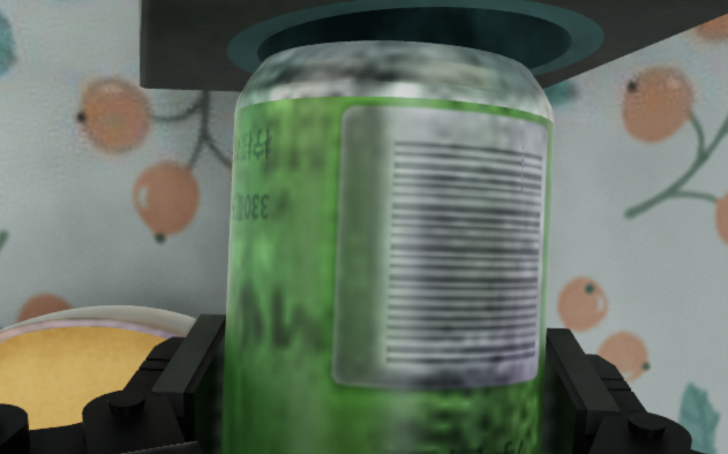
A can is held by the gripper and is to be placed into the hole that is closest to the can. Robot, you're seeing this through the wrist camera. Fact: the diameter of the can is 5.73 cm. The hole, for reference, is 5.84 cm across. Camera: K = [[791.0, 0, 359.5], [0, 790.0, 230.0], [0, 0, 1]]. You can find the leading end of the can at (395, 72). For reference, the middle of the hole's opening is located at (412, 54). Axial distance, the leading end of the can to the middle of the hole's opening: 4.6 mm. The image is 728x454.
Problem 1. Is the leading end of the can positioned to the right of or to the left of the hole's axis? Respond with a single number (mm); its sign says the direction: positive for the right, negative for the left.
-3
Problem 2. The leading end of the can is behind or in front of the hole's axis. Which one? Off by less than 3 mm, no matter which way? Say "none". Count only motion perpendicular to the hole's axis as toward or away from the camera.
In front
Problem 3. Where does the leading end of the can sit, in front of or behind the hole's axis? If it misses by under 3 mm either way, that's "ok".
In front
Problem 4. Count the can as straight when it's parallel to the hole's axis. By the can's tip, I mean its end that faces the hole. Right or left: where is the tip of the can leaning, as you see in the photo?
right
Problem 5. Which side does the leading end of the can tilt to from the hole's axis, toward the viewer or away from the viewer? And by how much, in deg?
Toward, 1°
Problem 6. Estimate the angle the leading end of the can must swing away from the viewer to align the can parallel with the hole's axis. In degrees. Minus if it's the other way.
+1
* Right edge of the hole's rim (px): (569, 48)
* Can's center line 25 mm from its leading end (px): (389, 209)
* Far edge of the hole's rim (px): (411, 86)
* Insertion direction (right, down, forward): [-0.02, -1.00, 0.03]
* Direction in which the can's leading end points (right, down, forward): [0.04, -1.00, 0.01]
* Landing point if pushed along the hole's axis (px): (394, 48)
